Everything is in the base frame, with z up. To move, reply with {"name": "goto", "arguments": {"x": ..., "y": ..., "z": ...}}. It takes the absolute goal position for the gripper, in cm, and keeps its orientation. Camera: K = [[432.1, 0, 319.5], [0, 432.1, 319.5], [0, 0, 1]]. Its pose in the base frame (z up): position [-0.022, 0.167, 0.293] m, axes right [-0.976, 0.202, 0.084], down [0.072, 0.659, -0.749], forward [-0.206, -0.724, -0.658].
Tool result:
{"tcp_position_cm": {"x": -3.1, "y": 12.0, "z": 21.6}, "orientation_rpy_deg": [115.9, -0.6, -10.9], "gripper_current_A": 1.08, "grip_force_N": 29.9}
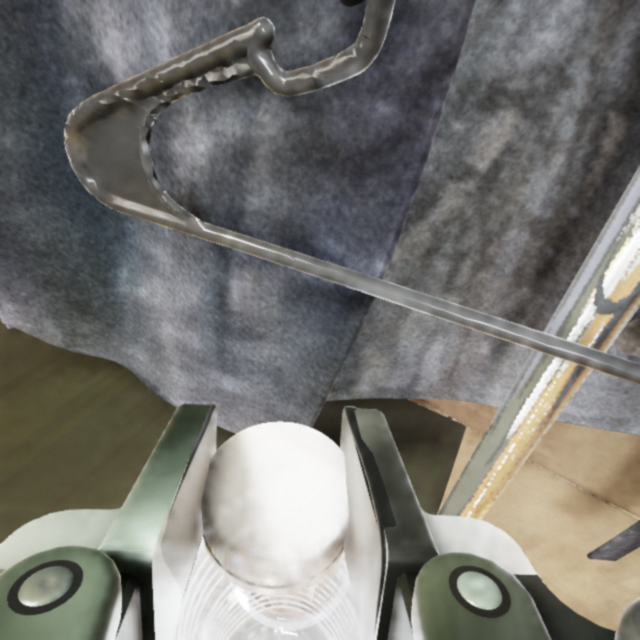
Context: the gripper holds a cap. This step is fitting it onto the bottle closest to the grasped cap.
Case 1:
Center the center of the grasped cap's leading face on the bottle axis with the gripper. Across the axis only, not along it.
{"name": "goto", "arguments": {"x": -3.5, "y": 11.9, "z": 21.6}}
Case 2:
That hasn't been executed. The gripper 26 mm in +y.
{"name": "goto", "arguments": {"x": -3.1, "y": 14.6, "z": 21.6}}
